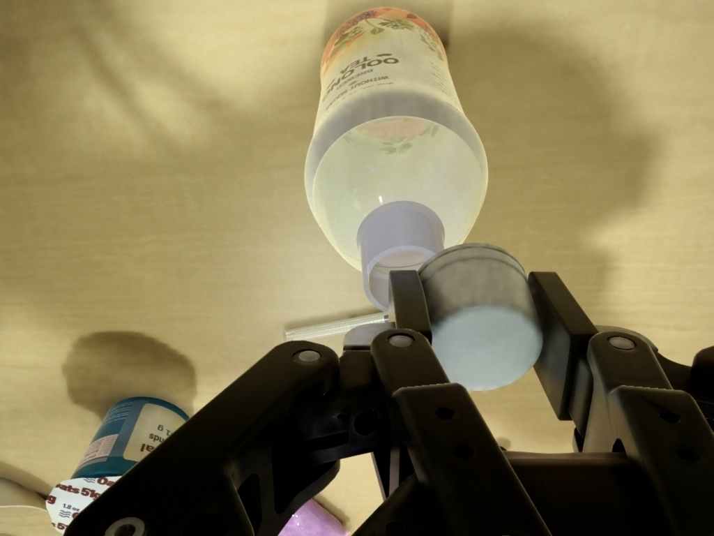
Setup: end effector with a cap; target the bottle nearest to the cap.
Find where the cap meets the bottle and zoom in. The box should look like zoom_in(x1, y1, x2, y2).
zoom_in(220, 80, 610, 470)
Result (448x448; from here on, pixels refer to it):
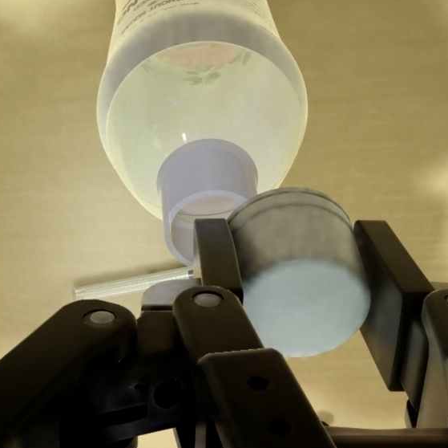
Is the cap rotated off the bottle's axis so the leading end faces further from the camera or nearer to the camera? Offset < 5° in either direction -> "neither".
neither
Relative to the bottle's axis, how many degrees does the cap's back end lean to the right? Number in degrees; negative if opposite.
0
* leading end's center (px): (284, 240)
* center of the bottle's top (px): (214, 232)
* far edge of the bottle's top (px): (222, 271)
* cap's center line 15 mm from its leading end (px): (293, 281)
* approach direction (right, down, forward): [0.00, -0.57, 0.82]
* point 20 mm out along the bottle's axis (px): (219, 285)
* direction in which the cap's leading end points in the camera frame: [0.01, -0.58, 0.82]
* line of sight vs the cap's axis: 38°
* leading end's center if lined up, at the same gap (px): (215, 248)
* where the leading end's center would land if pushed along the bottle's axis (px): (280, 224)
